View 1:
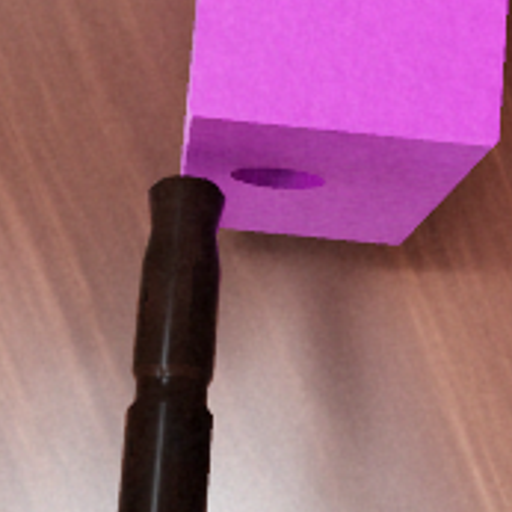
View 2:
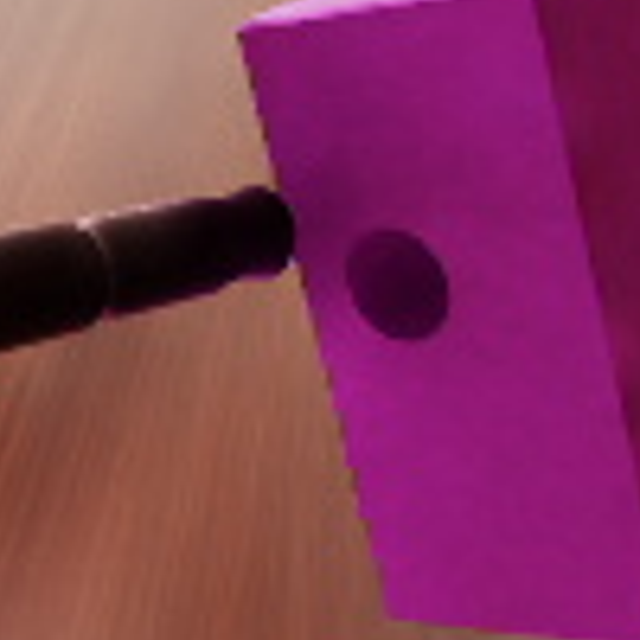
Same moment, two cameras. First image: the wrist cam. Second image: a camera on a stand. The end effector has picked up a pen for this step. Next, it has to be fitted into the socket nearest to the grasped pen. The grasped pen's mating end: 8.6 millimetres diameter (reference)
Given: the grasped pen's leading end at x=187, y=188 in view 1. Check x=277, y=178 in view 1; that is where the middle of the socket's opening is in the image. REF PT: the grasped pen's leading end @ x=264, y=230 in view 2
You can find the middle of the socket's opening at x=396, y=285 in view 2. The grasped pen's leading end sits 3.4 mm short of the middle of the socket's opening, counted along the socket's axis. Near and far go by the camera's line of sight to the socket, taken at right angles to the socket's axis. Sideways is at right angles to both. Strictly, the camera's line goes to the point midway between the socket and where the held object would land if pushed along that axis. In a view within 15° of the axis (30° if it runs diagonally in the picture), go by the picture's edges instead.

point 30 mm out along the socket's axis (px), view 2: x=170, y=432

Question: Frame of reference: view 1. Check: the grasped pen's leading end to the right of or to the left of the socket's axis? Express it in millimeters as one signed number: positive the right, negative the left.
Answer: -9
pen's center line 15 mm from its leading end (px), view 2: x=146, y=258
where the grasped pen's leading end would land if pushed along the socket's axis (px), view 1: x=190, y=156
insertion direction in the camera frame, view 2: [0.61, -0.34, 0.71]

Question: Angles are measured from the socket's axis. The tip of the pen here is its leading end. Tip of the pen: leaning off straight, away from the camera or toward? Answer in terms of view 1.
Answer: Away

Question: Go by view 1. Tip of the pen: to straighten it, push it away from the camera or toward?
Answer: Toward
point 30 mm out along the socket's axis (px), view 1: x=254, y=457
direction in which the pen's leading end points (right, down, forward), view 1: [0.05, -0.94, 0.33]
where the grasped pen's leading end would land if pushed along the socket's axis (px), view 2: x=288, y=217
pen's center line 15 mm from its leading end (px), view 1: x=176, y=326

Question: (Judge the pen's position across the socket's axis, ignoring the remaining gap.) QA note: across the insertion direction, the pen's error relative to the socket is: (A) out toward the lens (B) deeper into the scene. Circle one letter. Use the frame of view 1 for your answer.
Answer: A

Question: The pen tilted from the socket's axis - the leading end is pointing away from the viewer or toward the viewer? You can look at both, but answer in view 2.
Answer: away

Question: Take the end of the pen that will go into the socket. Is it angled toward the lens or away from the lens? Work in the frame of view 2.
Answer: Away from the lens
